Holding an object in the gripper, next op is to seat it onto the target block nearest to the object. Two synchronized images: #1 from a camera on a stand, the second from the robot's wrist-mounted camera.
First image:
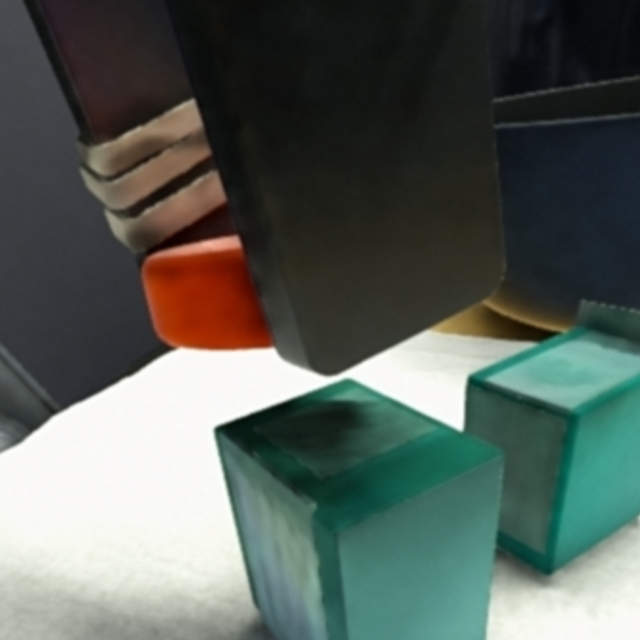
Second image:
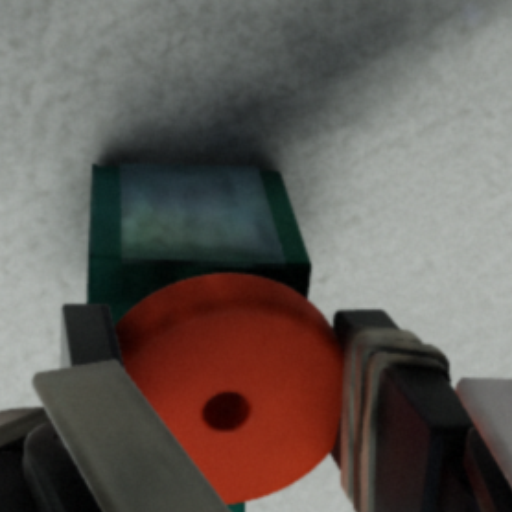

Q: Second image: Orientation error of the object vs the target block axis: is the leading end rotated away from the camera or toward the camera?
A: toward

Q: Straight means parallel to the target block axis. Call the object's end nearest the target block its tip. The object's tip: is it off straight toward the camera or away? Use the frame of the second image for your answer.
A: Toward, by 4°.

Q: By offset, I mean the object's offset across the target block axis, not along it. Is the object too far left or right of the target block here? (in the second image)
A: right

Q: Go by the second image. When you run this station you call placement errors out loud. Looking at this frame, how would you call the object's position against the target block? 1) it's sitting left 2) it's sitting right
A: 2

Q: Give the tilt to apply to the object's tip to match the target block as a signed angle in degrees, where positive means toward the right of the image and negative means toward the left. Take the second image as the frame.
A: +6°

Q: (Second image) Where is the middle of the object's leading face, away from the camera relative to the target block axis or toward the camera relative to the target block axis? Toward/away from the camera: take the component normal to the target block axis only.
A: toward

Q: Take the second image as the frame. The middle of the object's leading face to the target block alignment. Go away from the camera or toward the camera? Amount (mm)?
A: away, 2 mm

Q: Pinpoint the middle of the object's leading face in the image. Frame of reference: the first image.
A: [306, 316]

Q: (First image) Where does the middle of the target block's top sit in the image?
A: [341, 431]

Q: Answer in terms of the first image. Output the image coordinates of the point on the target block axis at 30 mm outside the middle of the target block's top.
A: [319, 180]

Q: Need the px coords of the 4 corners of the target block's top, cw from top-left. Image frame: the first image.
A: [206, 421], [348, 370], [506, 444], [331, 526]

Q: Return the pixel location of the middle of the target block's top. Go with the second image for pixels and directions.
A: [195, 331]

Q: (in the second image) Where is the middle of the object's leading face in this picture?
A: [214, 373]

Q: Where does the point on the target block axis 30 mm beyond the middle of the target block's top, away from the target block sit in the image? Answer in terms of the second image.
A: [208, 443]

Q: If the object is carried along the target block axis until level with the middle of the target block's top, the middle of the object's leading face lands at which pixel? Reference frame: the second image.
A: [206, 318]

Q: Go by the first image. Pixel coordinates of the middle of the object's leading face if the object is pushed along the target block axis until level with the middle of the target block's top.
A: [319, 433]
